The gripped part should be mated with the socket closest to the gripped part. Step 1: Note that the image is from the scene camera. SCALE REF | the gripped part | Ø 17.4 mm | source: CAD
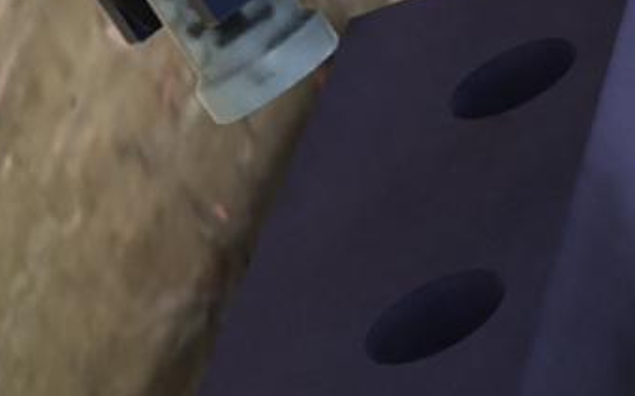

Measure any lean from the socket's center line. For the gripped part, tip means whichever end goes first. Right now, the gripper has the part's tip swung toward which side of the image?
Right

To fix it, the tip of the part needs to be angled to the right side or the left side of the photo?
It needs to be angled to the left side.

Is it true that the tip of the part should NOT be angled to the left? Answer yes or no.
no

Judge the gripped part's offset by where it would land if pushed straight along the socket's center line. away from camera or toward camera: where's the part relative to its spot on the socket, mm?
away from camera, 7.1 mm

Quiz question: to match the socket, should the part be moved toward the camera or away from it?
Toward it

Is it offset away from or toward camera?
Away

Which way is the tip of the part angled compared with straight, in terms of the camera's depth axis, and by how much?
Toward the camera, 13°

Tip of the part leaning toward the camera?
Yes

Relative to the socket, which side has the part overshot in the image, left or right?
Left

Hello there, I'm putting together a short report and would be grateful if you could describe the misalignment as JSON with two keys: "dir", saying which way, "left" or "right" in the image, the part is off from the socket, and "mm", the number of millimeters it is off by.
{"dir": "left", "mm": 2.9}
